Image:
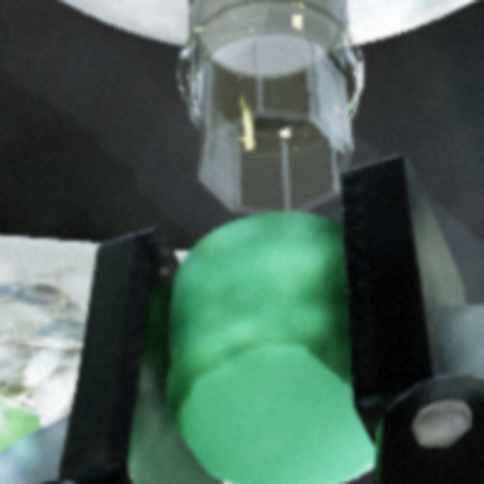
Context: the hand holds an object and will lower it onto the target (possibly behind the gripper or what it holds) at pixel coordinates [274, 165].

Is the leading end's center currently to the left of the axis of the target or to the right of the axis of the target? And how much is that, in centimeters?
0.02 cm right
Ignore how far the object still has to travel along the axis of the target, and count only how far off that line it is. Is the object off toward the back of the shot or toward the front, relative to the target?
Toward the front
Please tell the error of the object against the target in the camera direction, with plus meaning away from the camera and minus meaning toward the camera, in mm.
-3.6 mm
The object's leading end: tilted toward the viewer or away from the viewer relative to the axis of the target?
away
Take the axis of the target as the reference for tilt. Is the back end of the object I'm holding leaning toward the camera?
Yes.
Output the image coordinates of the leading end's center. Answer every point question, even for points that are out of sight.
(282, 294)
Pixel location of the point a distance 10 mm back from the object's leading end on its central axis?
(285, 359)
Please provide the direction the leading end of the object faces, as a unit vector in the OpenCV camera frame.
[0.00, -0.59, 0.80]
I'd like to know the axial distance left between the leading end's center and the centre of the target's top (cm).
2.49
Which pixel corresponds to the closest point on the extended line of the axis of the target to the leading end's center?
(281, 314)
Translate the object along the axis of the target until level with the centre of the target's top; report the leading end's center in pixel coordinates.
(275, 145)
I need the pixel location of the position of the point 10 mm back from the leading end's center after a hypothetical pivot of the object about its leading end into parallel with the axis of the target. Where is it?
(286, 365)
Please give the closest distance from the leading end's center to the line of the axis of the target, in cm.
0.36
